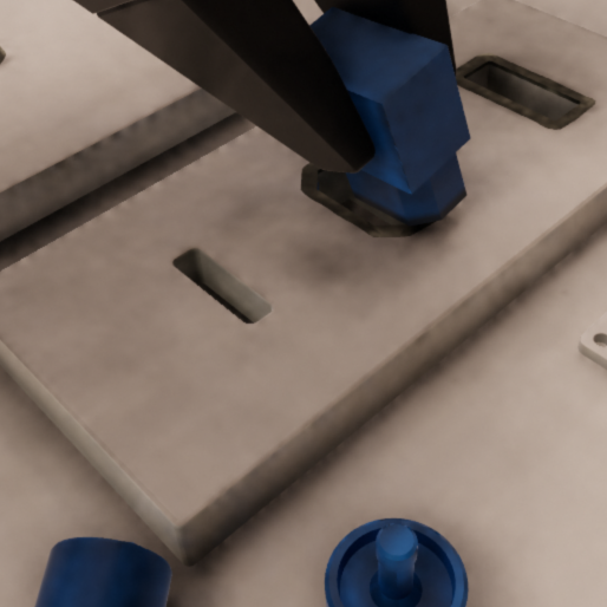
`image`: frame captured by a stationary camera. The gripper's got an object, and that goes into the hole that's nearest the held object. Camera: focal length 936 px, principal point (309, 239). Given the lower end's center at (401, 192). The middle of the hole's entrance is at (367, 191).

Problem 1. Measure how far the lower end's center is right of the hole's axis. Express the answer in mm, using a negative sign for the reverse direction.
5.0
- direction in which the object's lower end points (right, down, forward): [0.30, 0.66, 0.69]
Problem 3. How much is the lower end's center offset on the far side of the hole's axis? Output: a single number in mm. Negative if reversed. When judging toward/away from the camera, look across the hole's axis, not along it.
-3.0
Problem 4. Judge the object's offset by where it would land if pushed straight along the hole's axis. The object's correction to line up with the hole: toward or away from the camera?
Away
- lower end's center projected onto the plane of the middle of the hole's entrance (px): (401, 204)
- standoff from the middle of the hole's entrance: 2.3 mm
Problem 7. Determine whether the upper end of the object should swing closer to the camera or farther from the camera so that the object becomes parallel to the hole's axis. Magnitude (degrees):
5° farther
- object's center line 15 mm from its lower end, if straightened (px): (403, 106)
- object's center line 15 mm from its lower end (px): (376, 114)
